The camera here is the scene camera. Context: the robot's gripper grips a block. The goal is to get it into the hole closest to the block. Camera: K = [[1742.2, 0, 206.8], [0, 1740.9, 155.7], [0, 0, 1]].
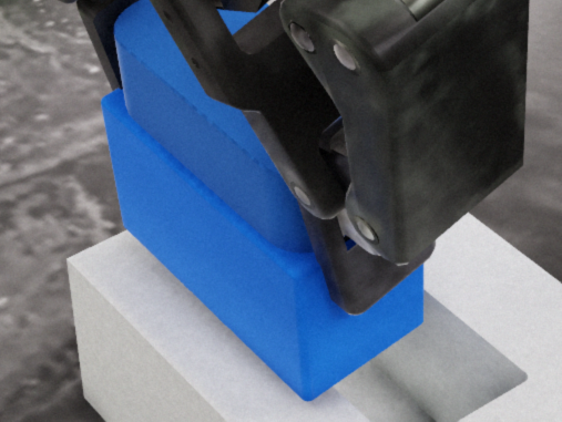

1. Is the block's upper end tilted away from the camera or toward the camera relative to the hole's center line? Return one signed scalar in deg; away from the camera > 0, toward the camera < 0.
-8
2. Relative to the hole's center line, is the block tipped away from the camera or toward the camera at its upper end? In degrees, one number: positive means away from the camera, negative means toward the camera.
-8
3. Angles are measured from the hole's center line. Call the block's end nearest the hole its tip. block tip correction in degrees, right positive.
-2
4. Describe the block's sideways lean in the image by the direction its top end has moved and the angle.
Left, 2°
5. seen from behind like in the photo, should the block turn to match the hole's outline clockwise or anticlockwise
clockwise
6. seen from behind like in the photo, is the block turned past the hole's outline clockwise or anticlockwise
anticlockwise
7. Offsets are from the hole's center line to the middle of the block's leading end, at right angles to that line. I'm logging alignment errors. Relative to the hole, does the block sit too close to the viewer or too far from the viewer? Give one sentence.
It sits too far from the viewer.
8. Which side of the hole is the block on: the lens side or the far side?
the far side
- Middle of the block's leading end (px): (268, 270)
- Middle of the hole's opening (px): (363, 322)
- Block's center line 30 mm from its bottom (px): (258, 172)
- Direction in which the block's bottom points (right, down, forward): [0.09, 0.69, 0.72]
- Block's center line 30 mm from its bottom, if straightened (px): (264, 158)
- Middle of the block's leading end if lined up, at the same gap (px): (364, 305)
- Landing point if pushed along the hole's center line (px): (268, 288)
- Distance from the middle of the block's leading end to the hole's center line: 22.4 mm
